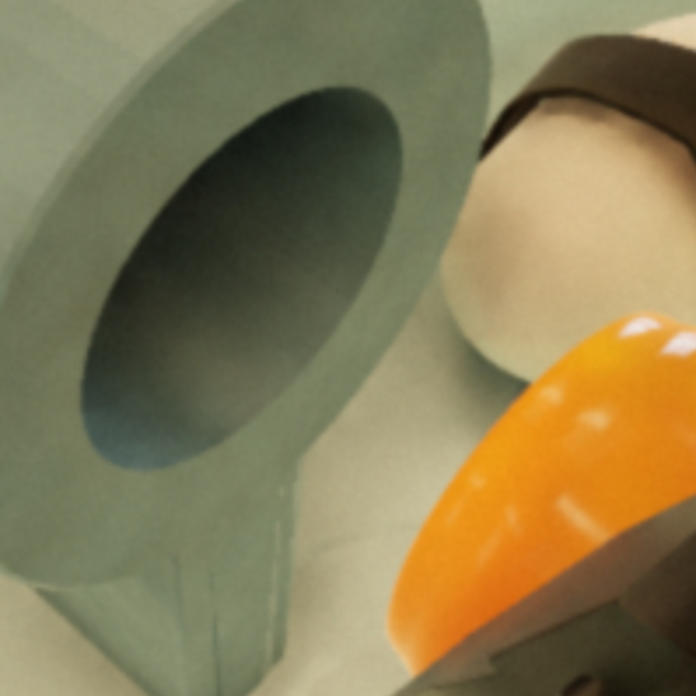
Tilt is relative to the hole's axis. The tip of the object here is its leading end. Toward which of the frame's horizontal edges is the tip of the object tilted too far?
Toward the top edge

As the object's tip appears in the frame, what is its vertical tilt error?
Tip tilted up

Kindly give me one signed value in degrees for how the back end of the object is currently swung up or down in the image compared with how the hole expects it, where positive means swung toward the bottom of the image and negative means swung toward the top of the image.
+2°

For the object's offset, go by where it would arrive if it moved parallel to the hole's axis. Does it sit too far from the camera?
Yes.

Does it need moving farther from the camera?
No.

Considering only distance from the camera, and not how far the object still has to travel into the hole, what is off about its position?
It is too far from the camera

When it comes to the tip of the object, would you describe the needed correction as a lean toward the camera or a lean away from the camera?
Away

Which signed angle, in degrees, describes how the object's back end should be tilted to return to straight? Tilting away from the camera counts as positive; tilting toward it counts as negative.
-3°

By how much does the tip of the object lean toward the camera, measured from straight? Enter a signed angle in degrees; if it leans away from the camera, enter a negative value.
3°
